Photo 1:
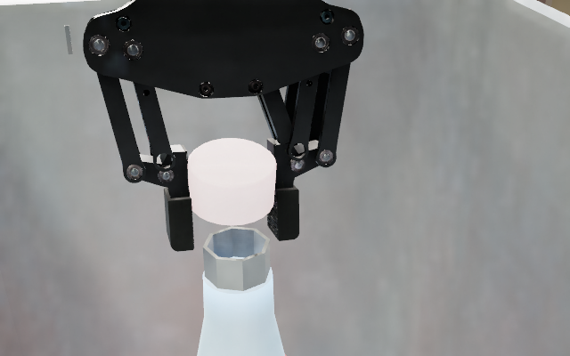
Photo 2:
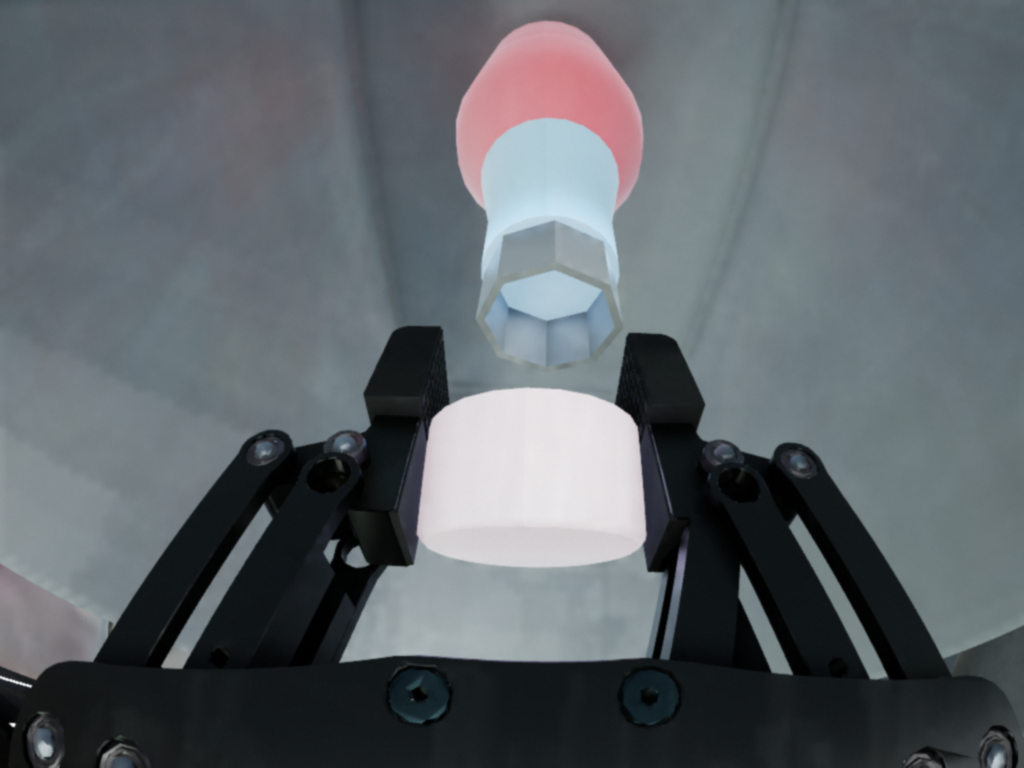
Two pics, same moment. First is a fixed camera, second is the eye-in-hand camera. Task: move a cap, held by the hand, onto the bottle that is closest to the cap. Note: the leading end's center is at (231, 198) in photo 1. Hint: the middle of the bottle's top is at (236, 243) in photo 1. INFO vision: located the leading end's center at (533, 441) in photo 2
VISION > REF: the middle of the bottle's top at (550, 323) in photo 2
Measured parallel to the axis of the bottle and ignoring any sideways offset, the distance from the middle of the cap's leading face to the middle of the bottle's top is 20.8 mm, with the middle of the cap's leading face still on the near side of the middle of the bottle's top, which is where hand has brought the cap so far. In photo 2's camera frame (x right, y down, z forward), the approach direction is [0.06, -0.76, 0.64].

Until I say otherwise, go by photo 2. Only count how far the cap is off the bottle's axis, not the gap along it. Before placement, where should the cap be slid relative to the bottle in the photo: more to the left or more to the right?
It should be slid more to the right.

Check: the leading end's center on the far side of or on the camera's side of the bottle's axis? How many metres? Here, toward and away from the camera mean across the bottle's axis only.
Far side, 0.004 m

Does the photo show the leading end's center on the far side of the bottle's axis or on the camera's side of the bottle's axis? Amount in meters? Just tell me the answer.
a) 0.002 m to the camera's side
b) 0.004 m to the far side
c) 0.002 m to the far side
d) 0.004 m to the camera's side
b

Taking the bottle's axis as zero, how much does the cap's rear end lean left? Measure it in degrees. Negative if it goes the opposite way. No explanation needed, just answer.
-1

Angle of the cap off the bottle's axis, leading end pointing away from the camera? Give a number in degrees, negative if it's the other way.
-9
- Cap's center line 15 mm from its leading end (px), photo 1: (232, 162)
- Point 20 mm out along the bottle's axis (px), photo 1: (235, 194)
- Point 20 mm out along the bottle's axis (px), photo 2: (549, 421)
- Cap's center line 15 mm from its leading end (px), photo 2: (531, 544)
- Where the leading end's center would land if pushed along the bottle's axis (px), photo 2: (537, 339)
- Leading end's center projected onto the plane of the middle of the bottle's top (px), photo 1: (233, 249)

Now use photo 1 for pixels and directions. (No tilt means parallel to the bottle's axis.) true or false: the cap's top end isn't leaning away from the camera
true

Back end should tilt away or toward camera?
away

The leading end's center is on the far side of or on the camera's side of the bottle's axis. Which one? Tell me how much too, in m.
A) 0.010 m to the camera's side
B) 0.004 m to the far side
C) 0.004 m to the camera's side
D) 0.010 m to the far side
C
